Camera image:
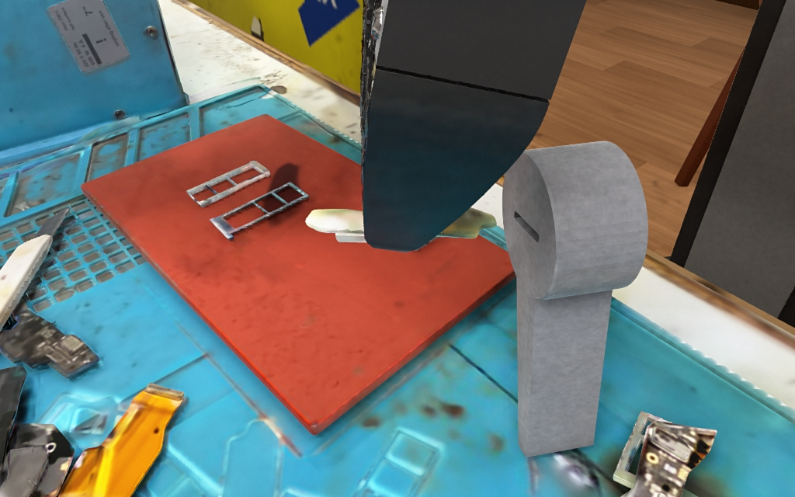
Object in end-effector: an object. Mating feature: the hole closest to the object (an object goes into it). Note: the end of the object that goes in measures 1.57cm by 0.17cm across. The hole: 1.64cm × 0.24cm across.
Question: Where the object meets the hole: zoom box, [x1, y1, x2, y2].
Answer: [260, 80, 640, 460]
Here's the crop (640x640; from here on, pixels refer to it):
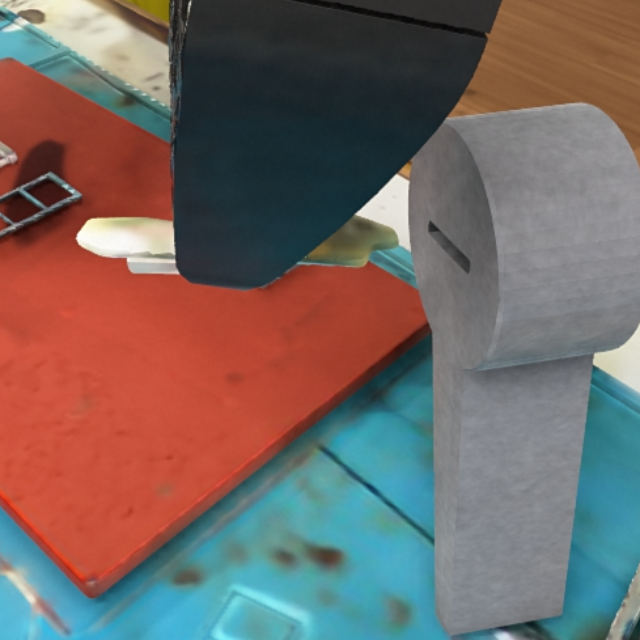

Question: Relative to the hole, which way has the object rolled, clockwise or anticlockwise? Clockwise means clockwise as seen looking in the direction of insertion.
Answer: clockwise

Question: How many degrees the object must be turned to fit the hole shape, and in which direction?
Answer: 7.8° counterclockwise

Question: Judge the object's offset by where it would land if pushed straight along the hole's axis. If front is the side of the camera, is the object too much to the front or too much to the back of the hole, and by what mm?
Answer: Too much to the back, 3.7 mm.

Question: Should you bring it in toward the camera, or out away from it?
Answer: In toward the camera

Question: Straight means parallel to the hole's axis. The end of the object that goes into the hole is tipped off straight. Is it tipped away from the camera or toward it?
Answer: away

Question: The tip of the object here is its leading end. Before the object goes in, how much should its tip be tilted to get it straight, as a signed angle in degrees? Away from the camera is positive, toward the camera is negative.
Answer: -3.9°

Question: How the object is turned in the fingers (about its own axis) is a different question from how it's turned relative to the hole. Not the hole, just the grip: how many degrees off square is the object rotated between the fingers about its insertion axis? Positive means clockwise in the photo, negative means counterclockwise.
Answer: -3.0°

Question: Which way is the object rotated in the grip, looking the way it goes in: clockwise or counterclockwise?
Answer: counterclockwise

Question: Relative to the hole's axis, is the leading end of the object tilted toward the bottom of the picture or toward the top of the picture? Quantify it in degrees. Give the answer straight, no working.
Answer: down, 5.3 deg

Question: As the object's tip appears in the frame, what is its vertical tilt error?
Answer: Tip tilted down

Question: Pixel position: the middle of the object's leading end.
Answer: (397, 236)

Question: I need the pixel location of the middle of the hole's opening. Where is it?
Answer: (448, 246)

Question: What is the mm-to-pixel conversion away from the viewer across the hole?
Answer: 2.4

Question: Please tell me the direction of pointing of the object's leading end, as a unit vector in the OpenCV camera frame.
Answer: [0.98, -0.04, 0.19]

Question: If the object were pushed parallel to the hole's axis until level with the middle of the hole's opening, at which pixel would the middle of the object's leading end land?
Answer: (437, 230)
